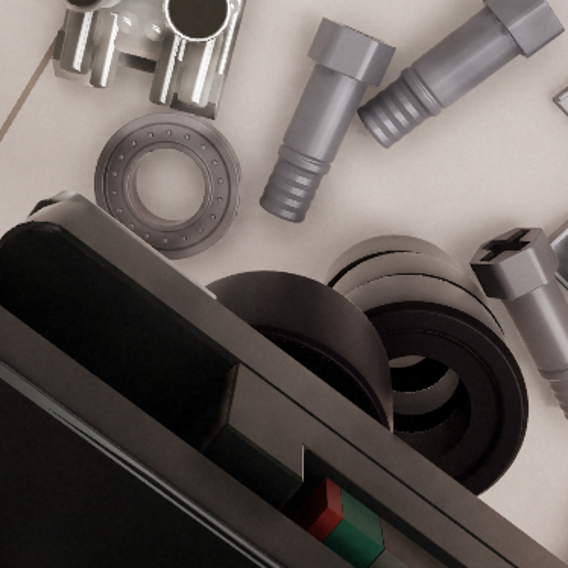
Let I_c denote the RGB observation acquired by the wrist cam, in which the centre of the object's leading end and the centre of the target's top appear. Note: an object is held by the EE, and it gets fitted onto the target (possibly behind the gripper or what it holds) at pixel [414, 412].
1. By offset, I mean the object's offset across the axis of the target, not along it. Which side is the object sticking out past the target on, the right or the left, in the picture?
left
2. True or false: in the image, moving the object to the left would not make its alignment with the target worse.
False
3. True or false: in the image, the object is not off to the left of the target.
False
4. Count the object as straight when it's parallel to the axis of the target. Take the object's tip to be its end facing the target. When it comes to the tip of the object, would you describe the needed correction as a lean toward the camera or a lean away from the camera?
Away
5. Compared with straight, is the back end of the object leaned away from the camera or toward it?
Away from the camera
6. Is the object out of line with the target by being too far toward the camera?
Yes
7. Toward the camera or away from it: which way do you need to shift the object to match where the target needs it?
Away
